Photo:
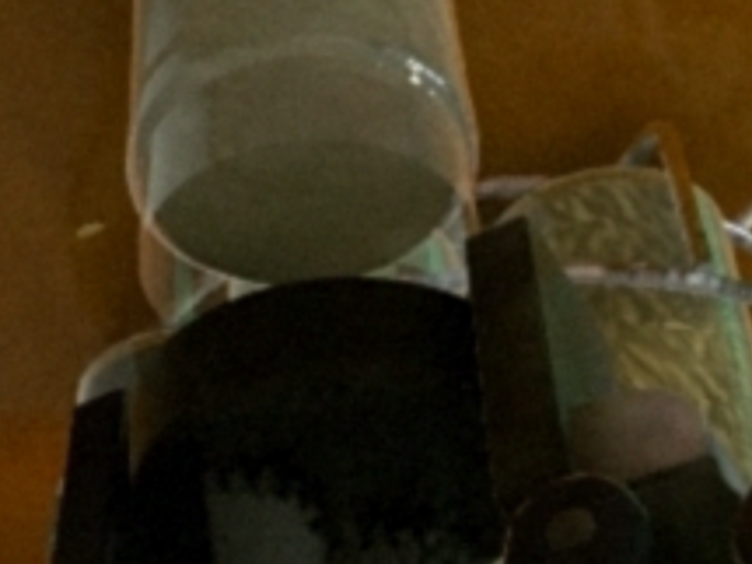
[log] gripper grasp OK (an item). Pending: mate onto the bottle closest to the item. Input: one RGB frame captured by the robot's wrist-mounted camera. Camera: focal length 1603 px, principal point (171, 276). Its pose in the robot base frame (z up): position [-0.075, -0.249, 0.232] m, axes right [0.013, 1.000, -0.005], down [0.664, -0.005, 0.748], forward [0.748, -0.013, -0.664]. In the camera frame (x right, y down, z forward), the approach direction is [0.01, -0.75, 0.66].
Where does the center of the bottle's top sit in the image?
(303, 185)
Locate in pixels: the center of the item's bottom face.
(333, 409)
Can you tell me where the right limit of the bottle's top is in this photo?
(458, 173)
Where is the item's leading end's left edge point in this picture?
(132, 424)
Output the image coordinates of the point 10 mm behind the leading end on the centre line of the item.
(340, 484)
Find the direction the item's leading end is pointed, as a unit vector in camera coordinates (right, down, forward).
[-0.01, -0.75, 0.66]
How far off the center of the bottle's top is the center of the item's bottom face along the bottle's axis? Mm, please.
32.3 mm
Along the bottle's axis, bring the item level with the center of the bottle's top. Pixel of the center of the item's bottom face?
(317, 200)
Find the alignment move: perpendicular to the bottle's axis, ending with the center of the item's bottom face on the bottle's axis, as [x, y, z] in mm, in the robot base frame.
[-2.5, -1.9, 0.0]
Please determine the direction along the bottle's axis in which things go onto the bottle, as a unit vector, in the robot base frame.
[0.00, 0.00, -1.00]
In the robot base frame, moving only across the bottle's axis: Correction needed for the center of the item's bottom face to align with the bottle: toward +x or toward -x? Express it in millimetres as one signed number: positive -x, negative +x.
2.5
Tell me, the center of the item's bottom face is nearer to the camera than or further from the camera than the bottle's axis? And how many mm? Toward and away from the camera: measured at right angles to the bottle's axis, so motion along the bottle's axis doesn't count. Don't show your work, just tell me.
further, 2.7 mm
